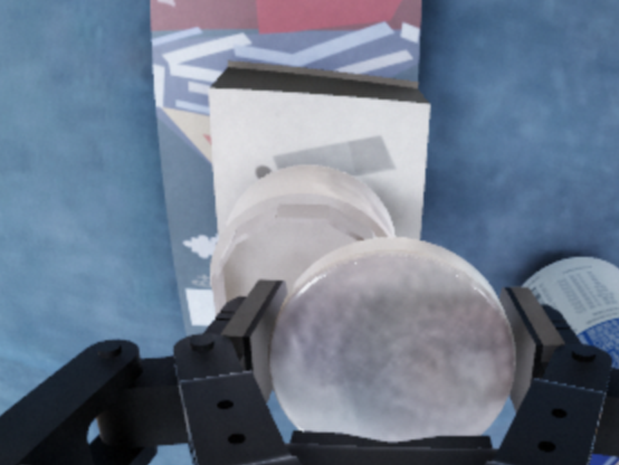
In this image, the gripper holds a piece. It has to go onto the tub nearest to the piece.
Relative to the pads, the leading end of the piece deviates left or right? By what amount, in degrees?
0°
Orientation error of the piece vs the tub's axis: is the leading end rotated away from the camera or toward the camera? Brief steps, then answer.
If it were straight, the piece would be seen about 36° from end-on
It's seen about 27° from end-on
Its rear end leans 36 - 27 = 9° toward the camera, so its leading end points away from the camera
Answer: away
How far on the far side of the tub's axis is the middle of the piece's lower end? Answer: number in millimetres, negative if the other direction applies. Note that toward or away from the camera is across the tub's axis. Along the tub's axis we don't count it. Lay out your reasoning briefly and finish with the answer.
Leading end at [392, 347], tub at [303, 302]
Gap along the axis ≈ 18.5 mm
Pushed straight on, it lands at [387, 308]
Its miss has a component of 5.4 px away from the camera
Scale that way ≈ 3.07 px/mm
Offset = 5.4 / 3.07 = 1.8 mm
Answer: 1.8
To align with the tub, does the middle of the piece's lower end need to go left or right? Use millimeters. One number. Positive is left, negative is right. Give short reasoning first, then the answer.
Leading end at [392, 347], tub at [303, 302]
Gap along the axis ≈ 18.5 mm
Pushed straight on, it lands at [387, 308]
Its miss has a component of 84.3 px right
Scale that way ≈ 3.63 px/mm
Offset = 84.3 / 3.63 = 23.2 mm
Answer: 23.2
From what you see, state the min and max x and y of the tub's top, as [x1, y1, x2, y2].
[210, 216, 395, 375]
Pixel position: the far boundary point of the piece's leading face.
[388, 441]
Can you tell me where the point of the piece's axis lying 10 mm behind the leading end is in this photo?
[391, 366]
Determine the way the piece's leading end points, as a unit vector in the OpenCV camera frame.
[-0.01, -0.28, 0.96]
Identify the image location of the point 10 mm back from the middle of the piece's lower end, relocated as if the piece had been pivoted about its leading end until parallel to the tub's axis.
[395, 372]
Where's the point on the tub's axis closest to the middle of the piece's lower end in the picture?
[298, 342]
